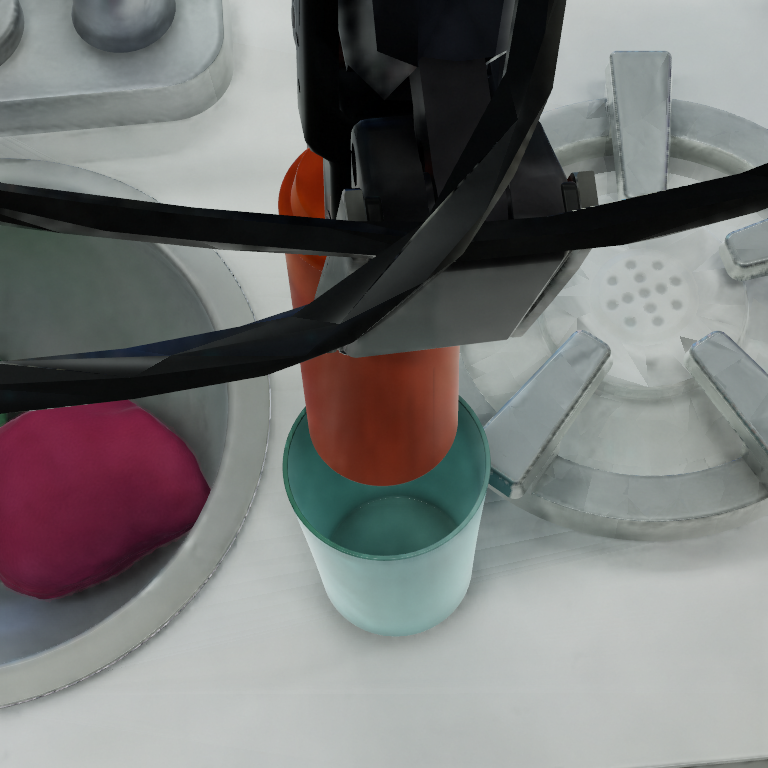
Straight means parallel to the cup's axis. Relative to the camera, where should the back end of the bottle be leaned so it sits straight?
Toward the camera
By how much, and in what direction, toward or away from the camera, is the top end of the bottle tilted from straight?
5.1° away from the camera
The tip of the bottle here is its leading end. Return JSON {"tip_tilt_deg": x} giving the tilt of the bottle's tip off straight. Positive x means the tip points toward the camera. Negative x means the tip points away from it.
{"tip_tilt_deg": 5.1}
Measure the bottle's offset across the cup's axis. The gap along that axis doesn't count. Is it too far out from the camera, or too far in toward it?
Too far out from the camera, 8 mm.
